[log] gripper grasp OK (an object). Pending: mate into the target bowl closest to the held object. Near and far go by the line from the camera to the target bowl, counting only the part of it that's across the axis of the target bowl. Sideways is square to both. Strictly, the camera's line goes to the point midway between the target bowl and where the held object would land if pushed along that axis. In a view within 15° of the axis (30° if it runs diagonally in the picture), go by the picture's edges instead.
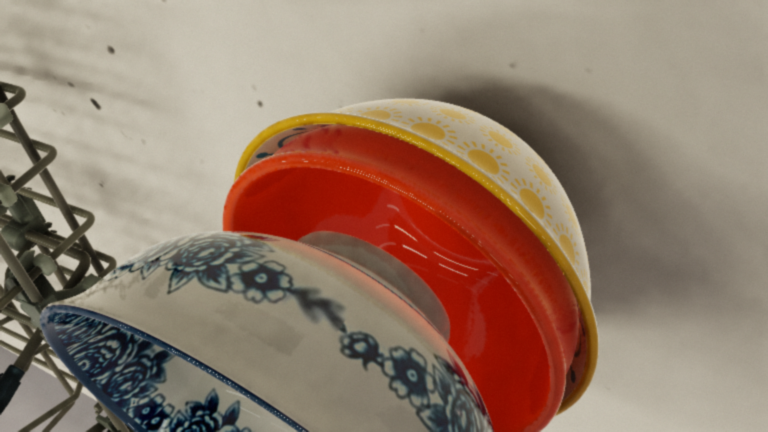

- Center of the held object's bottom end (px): (373, 289)
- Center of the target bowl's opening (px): (376, 315)
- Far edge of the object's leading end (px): (354, 316)
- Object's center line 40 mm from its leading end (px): (291, 412)
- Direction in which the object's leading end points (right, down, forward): [0.50, -0.71, 0.49]
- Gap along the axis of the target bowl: 4 mm
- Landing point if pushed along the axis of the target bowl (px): (381, 278)
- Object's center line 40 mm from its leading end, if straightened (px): (289, 402)
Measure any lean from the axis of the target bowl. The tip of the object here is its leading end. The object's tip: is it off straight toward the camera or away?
Toward, by 8°.
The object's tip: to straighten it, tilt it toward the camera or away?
Away, by 8°.
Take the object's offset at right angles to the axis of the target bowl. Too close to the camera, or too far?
Too close.
